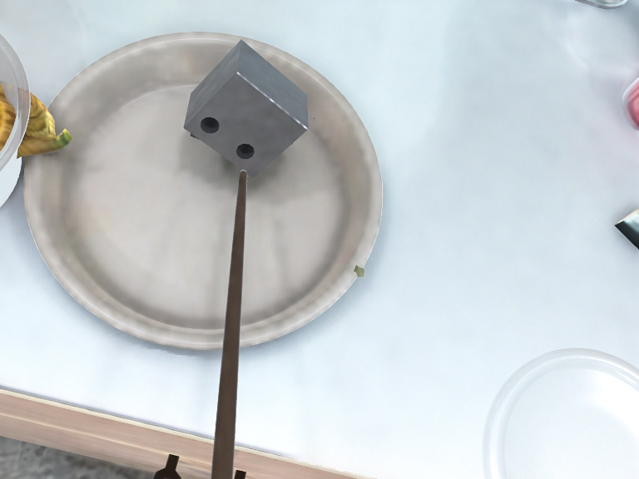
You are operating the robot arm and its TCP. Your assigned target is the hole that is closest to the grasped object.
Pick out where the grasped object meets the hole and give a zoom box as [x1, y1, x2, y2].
[190, 100, 310, 220]
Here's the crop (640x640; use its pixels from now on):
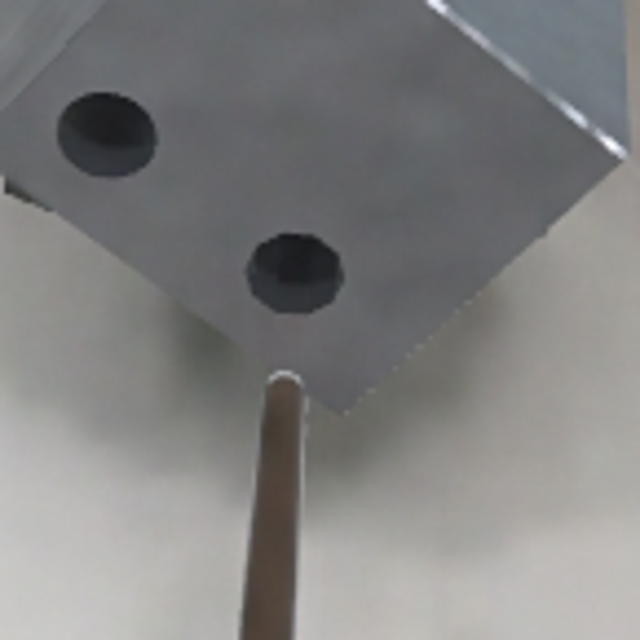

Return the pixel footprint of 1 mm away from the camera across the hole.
8.5

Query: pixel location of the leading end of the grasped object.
[284, 384]

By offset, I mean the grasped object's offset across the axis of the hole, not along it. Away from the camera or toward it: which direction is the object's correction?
Away from the camera.

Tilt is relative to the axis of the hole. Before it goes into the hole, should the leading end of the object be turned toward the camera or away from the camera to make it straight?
away

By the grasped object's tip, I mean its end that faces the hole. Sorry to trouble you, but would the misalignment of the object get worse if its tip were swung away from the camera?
No

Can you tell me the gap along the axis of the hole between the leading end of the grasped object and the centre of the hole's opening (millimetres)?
21 mm

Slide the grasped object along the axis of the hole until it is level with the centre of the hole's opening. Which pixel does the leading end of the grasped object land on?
[295, 258]

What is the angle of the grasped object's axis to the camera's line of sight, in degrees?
39°

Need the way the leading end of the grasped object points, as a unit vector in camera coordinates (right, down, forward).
[-0.04, -0.71, 0.71]

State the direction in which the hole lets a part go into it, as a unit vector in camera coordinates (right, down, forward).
[-0.04, -0.67, 0.74]
